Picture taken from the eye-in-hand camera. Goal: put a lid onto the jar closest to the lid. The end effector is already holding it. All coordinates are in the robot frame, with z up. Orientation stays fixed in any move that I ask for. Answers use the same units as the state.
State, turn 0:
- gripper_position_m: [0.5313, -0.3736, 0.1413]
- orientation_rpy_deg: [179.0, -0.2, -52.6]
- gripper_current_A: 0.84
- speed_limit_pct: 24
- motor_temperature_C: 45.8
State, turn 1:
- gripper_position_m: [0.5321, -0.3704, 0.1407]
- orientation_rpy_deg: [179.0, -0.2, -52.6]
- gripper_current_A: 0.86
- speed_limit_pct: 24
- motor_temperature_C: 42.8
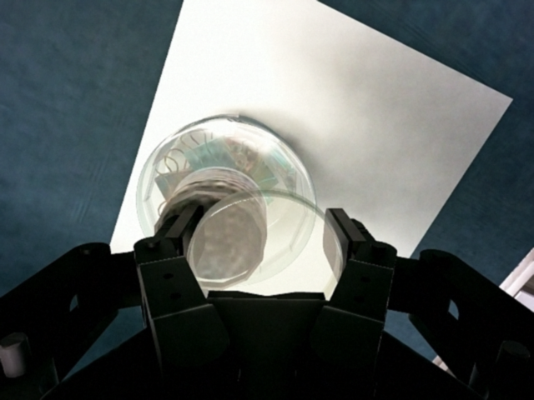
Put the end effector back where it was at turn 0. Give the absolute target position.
[0.5313, -0.3736, 0.1413]

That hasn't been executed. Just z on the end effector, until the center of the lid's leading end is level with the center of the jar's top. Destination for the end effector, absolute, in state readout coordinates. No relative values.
[0.5321, -0.3704, 0.1181]
